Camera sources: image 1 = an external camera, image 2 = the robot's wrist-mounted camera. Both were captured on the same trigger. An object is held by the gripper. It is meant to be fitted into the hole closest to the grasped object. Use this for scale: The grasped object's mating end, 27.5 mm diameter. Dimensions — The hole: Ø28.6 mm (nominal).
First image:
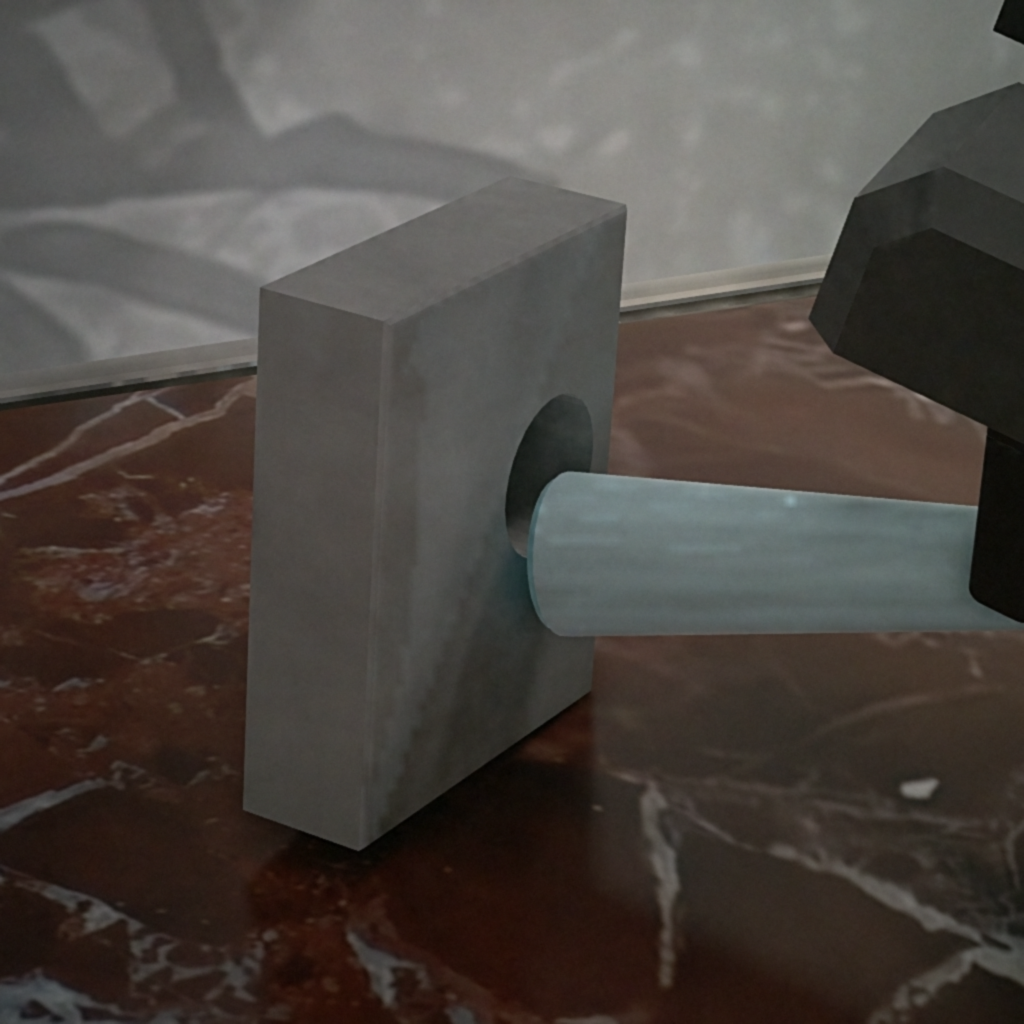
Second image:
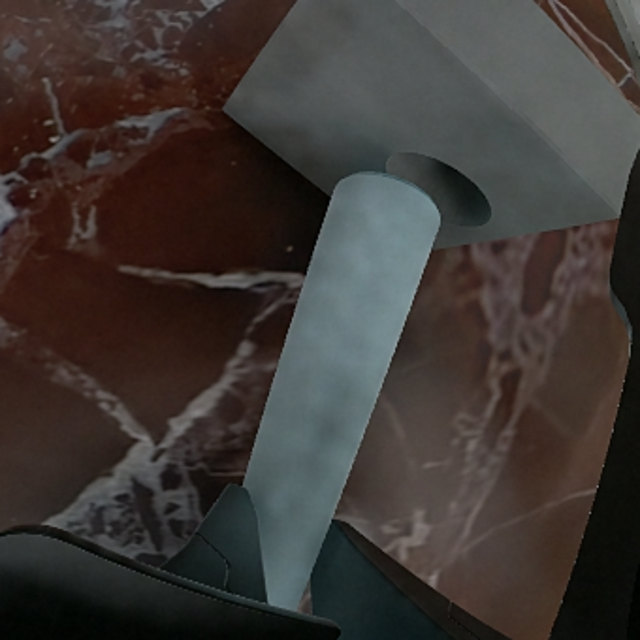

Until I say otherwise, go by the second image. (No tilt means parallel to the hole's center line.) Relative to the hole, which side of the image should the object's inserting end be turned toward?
Right
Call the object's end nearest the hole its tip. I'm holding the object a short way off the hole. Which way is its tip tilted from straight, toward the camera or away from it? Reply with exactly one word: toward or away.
away
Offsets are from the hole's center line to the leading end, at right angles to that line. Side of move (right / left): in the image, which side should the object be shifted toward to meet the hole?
Right
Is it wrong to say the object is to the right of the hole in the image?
Yes
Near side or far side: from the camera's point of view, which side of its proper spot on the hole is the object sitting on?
Far side
